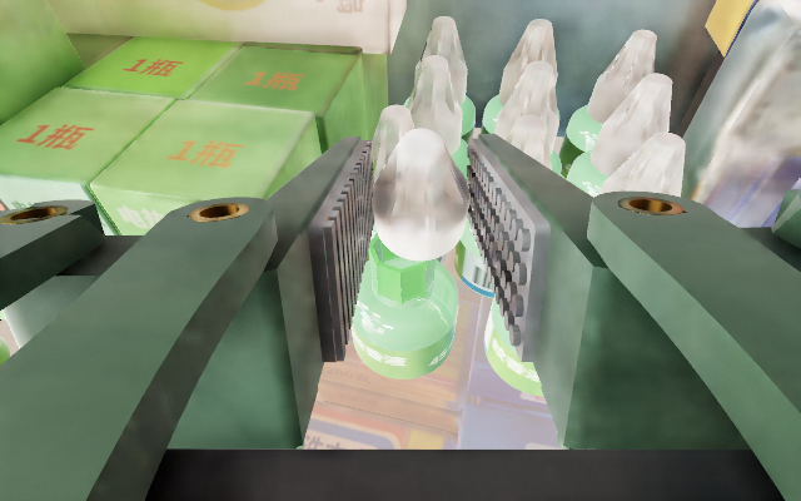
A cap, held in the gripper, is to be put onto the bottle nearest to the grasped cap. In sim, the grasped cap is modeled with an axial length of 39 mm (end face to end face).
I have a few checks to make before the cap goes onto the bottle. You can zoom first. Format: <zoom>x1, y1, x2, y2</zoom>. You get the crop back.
<zoom>220, 80, 520, 380</zoom>
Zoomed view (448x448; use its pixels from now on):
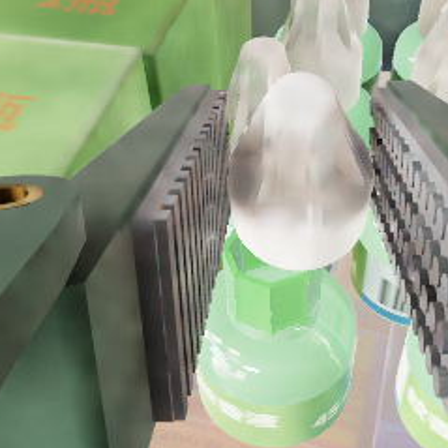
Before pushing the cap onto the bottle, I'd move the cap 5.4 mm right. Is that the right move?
No. That move goes the wrong way. Swing the cap's top 23.0° away from the camera, pivoting on its lower end. Shift the cap 5.4 mm left. Then push it straight on.
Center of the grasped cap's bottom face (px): (299, 206)
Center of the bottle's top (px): (272, 248)
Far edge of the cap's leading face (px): (298, 145)
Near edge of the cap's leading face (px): (299, 271)
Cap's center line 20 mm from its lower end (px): (300, 160)
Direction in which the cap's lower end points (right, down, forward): [0.04, 0.33, 0.94]
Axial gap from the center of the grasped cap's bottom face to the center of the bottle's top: 11.9 mm
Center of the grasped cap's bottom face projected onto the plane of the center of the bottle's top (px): (298, 246)
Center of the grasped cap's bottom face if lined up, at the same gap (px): (272, 208)
